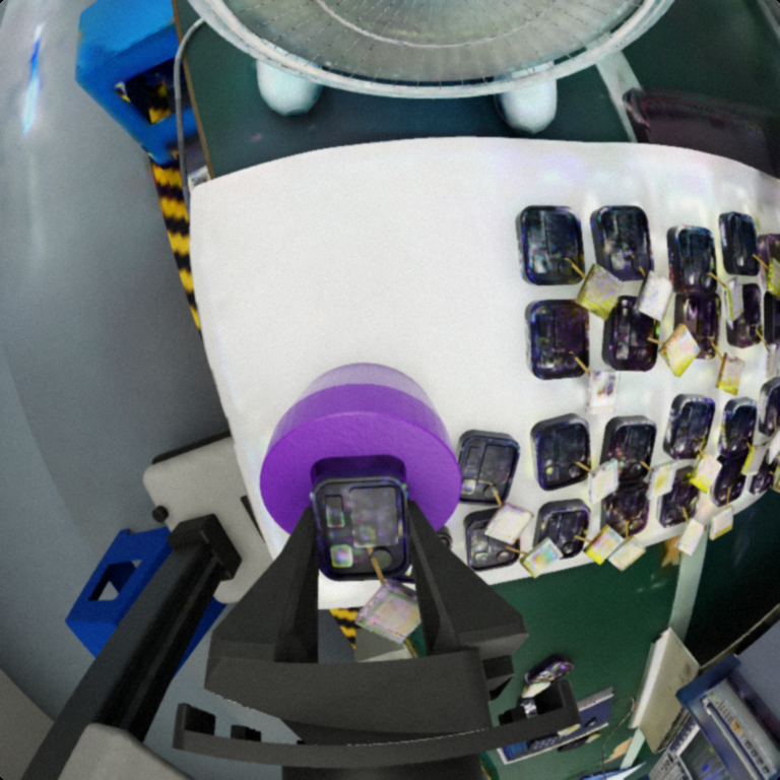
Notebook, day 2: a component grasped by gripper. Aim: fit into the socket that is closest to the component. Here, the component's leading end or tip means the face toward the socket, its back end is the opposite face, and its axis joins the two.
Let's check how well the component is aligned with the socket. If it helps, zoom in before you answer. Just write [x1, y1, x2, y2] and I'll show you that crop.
[290, 400, 480, 590]
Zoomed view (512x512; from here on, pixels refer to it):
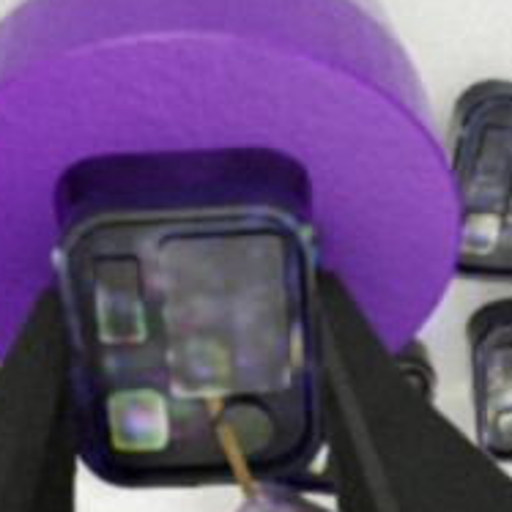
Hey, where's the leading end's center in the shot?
(192, 323)
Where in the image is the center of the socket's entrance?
(189, 264)
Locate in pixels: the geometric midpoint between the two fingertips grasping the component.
(190, 301)
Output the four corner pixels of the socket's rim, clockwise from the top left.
(43, 156), (312, 142), (313, 350), (89, 361)
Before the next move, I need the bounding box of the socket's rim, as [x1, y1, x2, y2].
[43, 142, 313, 361]
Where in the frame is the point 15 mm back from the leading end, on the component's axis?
(192, 362)
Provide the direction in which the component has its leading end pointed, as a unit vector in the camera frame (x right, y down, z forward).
[-0.07, -0.06, 1.00]
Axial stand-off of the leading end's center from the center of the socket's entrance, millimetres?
13.5 mm
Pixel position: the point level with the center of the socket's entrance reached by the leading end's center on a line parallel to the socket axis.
(191, 265)
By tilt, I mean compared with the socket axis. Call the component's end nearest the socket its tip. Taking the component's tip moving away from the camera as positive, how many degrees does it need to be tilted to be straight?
-26°
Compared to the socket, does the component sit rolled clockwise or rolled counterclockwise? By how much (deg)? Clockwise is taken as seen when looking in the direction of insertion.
1° clockwise
